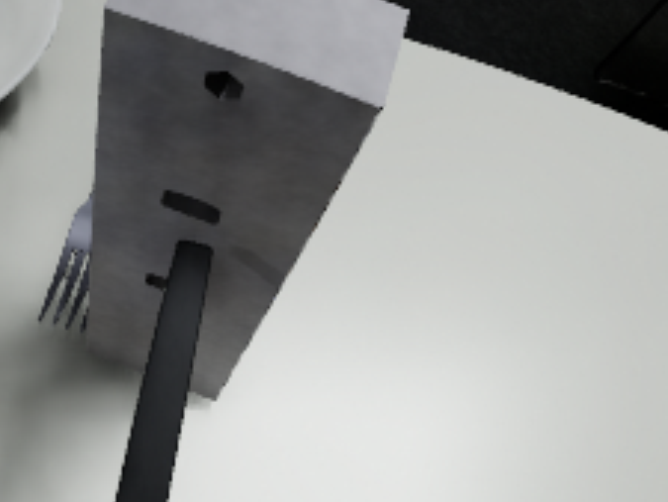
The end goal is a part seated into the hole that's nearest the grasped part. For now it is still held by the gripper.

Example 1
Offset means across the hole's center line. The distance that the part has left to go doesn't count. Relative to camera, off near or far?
Far

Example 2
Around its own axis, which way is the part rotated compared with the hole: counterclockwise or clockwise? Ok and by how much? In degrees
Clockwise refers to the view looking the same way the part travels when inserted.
Hard to tell from this view: somewhere between 14 degrees clockwise and 19 degrees counterclockwise. A closer look or another angle would help.

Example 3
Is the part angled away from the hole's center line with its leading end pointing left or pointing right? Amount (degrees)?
Left, 9 degrees

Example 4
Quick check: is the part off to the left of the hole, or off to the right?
It's off to the right.

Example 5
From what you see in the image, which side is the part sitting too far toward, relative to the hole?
The right

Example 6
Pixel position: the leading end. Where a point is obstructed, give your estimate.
(195,242)

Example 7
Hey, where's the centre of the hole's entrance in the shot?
(190,206)

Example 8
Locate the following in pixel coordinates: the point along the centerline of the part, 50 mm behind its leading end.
(150,452)

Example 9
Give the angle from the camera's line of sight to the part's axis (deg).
63 degrees

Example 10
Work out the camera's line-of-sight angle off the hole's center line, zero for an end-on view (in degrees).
60 degrees

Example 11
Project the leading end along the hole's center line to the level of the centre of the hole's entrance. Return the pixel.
(203,223)
